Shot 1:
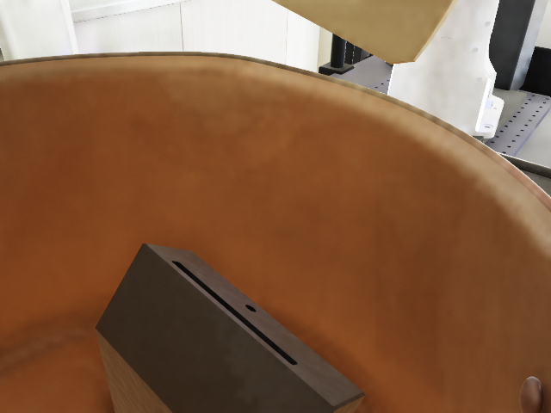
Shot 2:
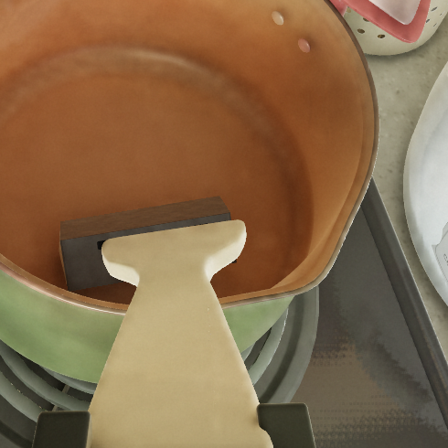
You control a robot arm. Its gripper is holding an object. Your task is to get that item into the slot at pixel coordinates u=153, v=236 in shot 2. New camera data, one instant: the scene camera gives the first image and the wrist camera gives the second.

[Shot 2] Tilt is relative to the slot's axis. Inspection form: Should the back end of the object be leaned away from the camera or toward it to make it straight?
The back end should be leaned 10° away from the camera.
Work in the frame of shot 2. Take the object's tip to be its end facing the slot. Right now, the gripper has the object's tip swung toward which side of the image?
Right
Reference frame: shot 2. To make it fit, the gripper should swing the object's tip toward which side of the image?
Left
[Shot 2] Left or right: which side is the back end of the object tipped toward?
Left
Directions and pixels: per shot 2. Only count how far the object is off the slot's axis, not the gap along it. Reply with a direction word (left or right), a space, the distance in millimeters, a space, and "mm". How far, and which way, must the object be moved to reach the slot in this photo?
left 9.7 mm
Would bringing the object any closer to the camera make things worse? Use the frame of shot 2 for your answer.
Yes
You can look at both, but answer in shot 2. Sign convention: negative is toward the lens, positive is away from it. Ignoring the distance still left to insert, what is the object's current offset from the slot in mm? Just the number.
-24.7
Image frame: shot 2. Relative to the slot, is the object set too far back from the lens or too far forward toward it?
Too far forward toward the lens, 24.7 mm.
